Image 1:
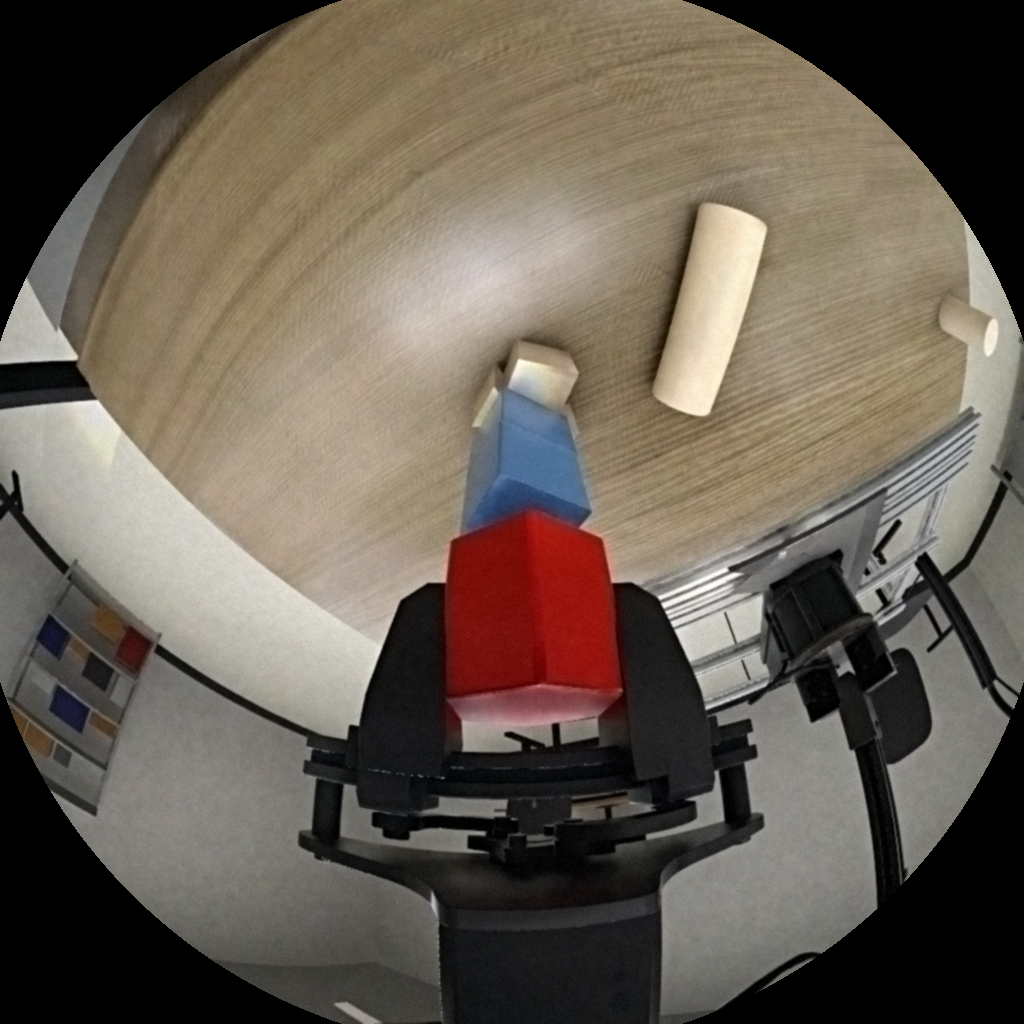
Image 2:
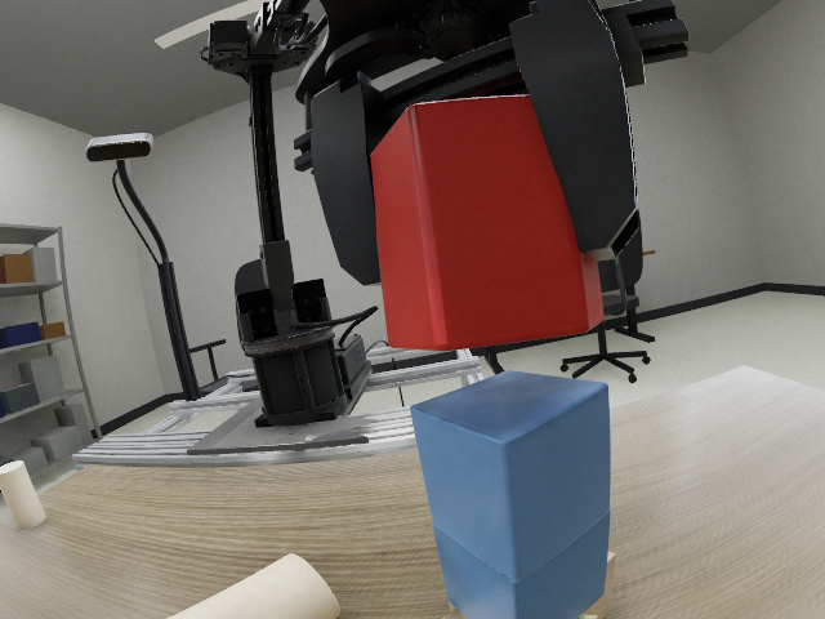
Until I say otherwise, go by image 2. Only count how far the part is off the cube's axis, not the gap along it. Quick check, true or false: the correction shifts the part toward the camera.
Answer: True

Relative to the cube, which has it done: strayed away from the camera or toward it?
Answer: away

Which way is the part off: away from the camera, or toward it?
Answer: away

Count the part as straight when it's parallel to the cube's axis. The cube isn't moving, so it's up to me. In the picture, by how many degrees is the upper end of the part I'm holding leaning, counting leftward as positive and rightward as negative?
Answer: -3°

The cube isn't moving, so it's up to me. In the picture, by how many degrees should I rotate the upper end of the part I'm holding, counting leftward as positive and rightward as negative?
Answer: 3°

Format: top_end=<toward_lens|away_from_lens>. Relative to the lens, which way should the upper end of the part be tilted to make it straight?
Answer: top_end=toward_lens
